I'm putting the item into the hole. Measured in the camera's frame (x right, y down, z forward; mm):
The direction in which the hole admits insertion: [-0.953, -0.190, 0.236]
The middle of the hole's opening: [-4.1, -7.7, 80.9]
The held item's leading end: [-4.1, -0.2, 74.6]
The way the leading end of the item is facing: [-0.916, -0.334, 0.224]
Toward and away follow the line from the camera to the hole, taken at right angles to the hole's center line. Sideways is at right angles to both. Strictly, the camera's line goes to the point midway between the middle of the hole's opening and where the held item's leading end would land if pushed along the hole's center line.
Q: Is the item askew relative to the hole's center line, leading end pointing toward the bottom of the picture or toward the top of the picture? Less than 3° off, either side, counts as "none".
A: Up
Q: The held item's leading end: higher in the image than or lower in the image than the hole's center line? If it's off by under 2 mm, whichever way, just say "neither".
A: Lower
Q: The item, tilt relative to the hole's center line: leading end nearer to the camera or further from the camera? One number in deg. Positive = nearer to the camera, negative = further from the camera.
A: 0.2
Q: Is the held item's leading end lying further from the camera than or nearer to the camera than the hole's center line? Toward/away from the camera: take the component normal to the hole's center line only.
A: Nearer
